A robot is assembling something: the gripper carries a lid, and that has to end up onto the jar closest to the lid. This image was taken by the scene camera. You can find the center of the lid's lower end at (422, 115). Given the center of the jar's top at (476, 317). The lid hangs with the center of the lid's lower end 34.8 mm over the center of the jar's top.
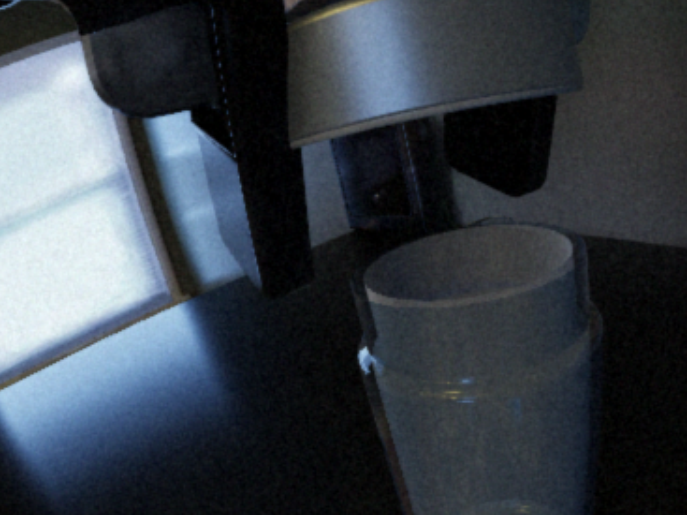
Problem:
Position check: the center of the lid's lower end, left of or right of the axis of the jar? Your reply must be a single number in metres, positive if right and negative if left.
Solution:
-0.0024
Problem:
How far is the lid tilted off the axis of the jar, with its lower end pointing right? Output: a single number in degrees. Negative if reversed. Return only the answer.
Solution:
1
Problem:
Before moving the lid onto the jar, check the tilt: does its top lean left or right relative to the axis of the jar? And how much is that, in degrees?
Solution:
left, 1°
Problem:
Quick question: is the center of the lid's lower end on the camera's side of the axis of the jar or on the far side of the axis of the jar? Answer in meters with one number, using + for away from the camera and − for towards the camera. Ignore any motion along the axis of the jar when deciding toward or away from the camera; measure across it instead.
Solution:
-0.0073
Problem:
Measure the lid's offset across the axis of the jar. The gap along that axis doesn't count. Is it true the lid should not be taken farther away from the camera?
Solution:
No
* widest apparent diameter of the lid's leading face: 327 px
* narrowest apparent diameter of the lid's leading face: 11 px
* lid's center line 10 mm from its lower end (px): (406, 46)
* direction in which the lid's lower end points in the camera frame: [0.23, 0.89, 0.38]
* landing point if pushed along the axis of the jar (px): (465, 339)
